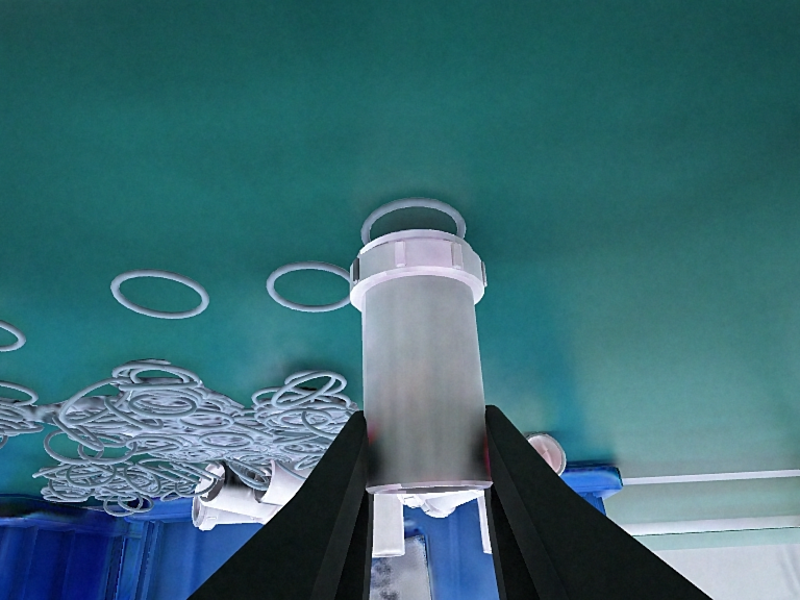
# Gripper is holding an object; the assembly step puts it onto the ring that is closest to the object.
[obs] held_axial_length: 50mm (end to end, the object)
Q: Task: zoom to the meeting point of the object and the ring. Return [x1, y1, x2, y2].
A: [190, 180, 610, 600]
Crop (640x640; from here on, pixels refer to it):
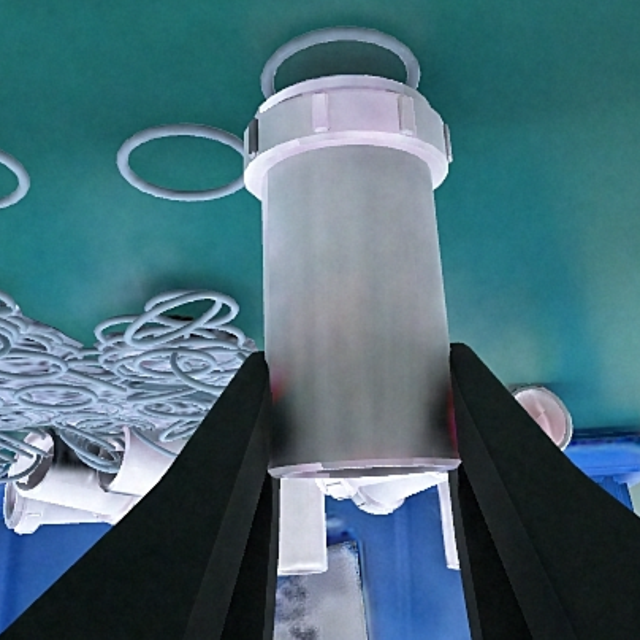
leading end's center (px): [342, 117]
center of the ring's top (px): [340, 86]
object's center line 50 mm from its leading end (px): [364, 469]
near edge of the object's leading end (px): [338, 71]
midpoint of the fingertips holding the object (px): [359, 381]
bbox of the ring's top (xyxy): [260, 32, 420, 130]
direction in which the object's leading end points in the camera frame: [-0.04, -0.92, 0.39]
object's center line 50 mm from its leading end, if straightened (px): [367, 462]
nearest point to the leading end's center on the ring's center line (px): [342, 111]
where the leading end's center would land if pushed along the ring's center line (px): [340, 92]
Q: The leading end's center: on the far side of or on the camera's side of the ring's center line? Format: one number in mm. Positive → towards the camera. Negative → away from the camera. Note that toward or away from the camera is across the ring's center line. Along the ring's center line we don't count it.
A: -1.7
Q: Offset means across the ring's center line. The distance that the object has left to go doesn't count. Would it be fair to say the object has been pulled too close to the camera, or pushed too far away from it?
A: pushed
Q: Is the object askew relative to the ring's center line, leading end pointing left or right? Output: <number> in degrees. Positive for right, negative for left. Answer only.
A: 0.5
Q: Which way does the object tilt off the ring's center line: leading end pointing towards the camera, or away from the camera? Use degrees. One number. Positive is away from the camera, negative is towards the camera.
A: -6.9
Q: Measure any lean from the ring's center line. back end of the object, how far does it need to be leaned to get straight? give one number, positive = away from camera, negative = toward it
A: -6.9°
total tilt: 6.9°
